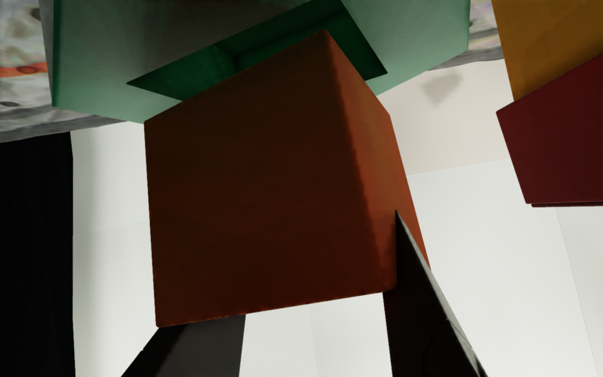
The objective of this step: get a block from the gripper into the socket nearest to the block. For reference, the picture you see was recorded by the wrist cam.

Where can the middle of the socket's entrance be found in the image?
(273,77)

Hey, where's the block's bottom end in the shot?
(279,116)

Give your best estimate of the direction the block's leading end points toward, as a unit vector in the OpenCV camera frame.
[-0.17, -0.95, 0.27]

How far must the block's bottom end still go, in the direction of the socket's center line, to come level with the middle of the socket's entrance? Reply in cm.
1.01 cm

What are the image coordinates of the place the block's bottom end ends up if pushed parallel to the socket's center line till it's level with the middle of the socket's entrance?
(273,86)

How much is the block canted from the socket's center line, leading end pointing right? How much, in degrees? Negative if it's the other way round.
0

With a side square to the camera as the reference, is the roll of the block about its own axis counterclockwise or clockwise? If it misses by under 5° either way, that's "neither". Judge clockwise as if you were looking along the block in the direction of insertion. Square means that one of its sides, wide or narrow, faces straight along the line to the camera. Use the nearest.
counterclockwise

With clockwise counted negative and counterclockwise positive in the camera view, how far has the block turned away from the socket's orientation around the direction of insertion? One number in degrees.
+2°

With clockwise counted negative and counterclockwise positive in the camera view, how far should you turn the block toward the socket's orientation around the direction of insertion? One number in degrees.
-2°

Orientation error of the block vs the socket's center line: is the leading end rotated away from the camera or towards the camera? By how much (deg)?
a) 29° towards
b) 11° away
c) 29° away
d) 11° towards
b

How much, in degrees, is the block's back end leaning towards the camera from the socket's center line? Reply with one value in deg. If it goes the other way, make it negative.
11

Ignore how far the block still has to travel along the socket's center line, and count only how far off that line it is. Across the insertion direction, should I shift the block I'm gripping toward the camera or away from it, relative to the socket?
I should shift it toward the camera.

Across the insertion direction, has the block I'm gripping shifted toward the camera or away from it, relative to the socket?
It has shifted away from the camera.

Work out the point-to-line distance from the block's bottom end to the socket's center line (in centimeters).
0.73 cm
